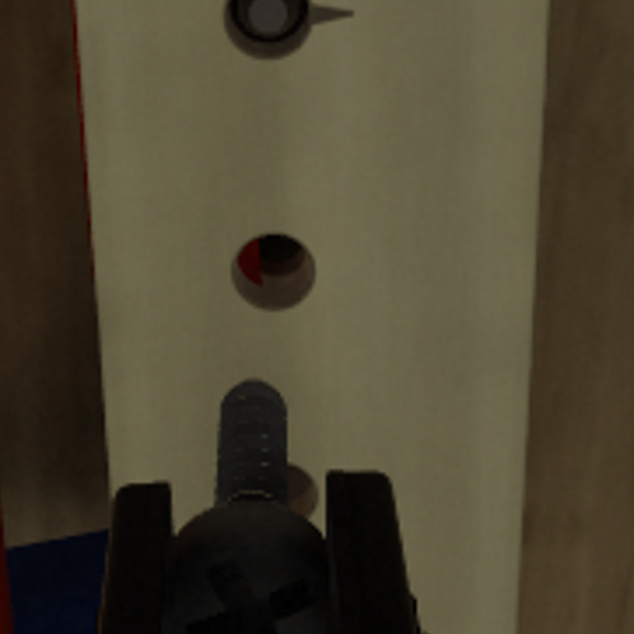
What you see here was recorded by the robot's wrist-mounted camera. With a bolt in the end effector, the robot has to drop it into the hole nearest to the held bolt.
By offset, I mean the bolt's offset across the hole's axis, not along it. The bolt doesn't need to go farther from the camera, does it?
No, it doesn't.

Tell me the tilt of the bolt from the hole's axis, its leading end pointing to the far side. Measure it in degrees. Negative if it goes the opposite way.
-3
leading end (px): [253, 395]
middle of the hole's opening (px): [273, 272]
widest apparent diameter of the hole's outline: 78 px
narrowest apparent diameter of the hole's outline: 72 px
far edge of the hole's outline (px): [273, 308]
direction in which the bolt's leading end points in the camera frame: [0.03, -0.46, 0.89]
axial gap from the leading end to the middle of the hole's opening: 33.9 mm
